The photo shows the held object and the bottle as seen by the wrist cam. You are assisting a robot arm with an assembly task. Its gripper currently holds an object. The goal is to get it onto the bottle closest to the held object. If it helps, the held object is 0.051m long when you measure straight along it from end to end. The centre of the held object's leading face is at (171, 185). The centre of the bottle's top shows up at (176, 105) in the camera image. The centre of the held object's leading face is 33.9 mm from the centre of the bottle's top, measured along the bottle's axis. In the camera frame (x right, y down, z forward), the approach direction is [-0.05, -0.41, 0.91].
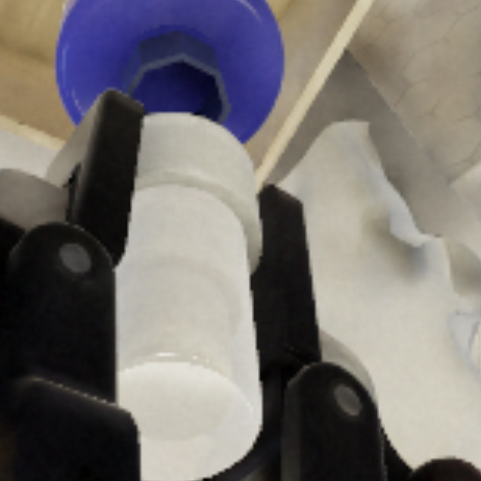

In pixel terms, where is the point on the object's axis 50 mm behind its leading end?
(169, 416)
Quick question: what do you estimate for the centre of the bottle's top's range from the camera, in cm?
18.1 cm
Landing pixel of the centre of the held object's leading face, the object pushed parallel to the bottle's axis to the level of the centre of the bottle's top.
(161, 105)
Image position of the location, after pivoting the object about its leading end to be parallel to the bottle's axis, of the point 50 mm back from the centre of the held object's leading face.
(197, 390)
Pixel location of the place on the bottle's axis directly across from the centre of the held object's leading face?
(190, 185)
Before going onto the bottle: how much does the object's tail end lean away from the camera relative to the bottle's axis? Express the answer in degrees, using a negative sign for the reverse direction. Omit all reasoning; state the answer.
4
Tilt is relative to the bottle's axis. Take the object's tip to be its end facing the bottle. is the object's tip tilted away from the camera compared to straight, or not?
no
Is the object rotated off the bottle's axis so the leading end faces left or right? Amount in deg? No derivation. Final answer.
Right, 4 deg
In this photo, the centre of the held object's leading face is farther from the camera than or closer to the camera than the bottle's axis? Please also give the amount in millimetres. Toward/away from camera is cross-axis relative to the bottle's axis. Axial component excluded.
Closer, 0.5 mm
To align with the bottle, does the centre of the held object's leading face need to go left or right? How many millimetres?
Right, 3.1 mm
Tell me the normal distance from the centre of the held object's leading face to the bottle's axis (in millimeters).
3.1 mm
